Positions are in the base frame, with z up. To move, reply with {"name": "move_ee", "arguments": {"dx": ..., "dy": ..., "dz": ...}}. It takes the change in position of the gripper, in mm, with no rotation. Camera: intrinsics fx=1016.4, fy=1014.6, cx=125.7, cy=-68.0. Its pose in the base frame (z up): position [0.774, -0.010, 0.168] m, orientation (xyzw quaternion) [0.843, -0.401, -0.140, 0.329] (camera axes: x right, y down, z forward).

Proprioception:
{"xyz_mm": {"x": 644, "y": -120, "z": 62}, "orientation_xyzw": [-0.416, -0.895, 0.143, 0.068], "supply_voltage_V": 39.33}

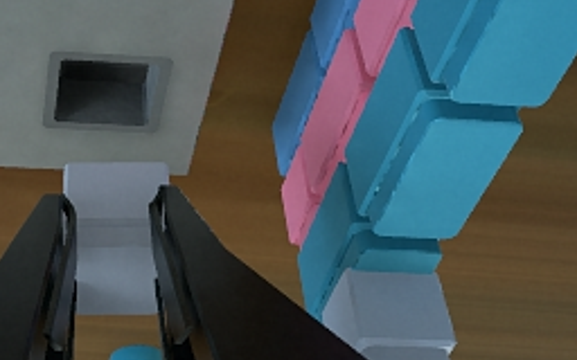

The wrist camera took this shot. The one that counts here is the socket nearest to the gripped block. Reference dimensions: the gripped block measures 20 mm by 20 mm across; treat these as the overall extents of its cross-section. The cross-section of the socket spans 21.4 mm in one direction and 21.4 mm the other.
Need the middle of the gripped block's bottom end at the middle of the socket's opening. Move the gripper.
{"name": "move_ee", "arguments": {"dx": -2, "dy": 0, "dz": -28}}
